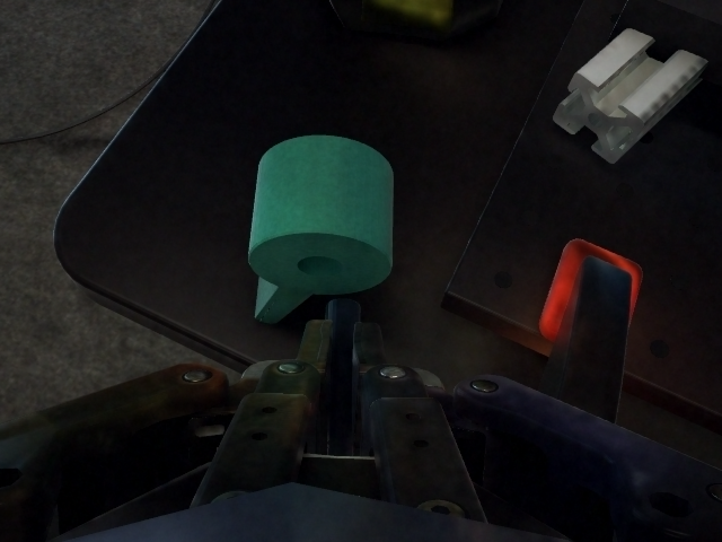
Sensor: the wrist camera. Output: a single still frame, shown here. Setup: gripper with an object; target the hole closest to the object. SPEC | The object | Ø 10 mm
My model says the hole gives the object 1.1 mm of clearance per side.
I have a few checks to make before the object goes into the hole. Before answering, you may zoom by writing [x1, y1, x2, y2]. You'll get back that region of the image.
[230, 220, 460, 450]
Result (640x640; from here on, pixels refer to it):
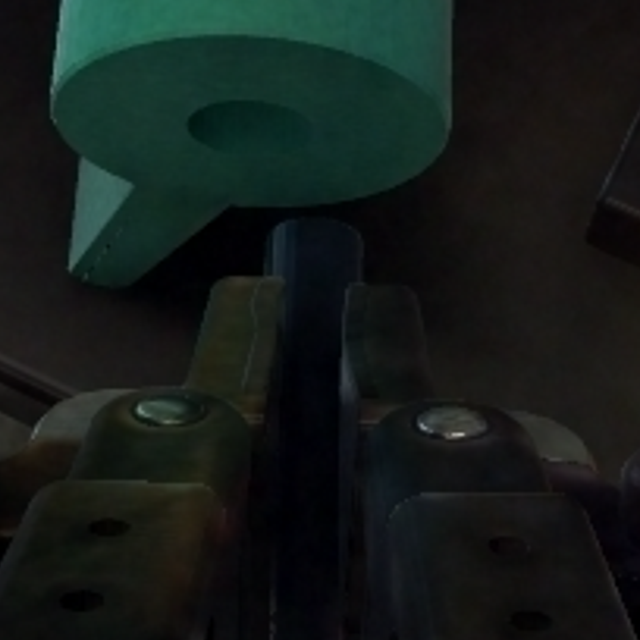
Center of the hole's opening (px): (250, 129)
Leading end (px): (314, 238)
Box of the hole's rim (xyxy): [186, 100, 314, 156]
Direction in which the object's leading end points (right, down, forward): [0.02, -0.85, 0.52]
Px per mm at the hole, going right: 10.5
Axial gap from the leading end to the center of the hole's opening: 2.8 mm
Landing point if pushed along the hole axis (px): (315, 213)
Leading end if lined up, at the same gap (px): (248, 155)
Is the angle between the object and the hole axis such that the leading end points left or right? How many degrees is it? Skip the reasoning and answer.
Left, 0.6°
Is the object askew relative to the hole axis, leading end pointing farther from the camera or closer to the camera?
Farther
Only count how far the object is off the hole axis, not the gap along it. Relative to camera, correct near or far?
Near
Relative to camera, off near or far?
Far
